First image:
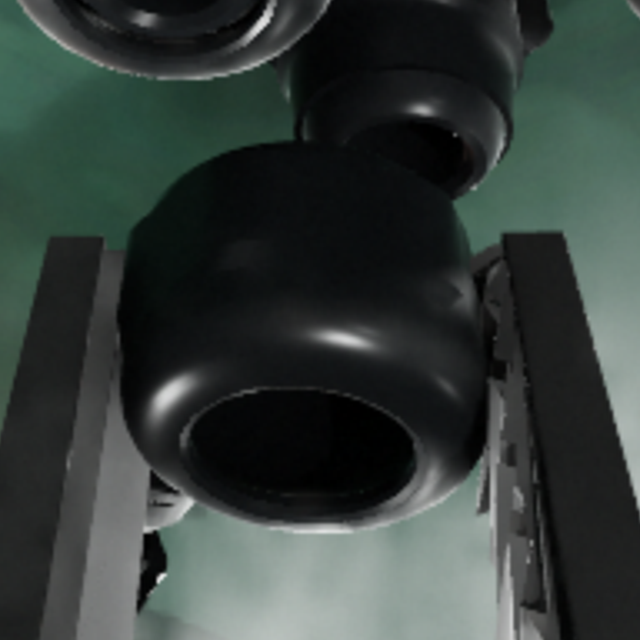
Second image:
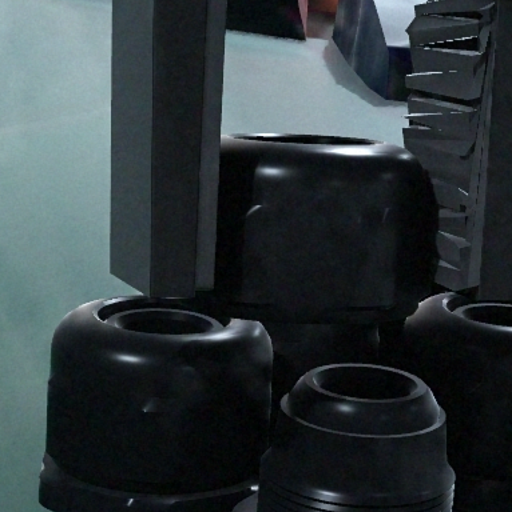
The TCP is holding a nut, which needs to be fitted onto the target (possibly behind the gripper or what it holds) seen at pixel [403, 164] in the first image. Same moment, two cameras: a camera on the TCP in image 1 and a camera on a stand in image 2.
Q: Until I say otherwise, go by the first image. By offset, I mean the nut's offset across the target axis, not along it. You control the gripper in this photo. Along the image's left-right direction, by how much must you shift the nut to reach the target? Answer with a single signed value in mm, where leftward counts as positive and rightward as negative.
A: -12.2 mm

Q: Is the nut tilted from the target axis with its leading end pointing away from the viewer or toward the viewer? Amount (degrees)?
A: 7° away

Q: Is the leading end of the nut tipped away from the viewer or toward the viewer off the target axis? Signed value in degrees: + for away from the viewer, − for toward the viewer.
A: 7
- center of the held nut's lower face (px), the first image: [303, 252]
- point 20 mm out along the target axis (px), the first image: [412, 308]
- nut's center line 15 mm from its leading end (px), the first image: [302, 361]
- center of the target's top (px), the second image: [365, 382]
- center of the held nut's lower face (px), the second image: [298, 305]
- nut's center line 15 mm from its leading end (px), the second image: [302, 212]
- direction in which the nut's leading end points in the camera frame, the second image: [-0.05, 0.99, 0.16]
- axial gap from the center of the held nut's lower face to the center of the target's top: 13.1 mm
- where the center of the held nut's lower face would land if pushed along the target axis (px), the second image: [292, 383]
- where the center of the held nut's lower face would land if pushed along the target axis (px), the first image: [304, 162]
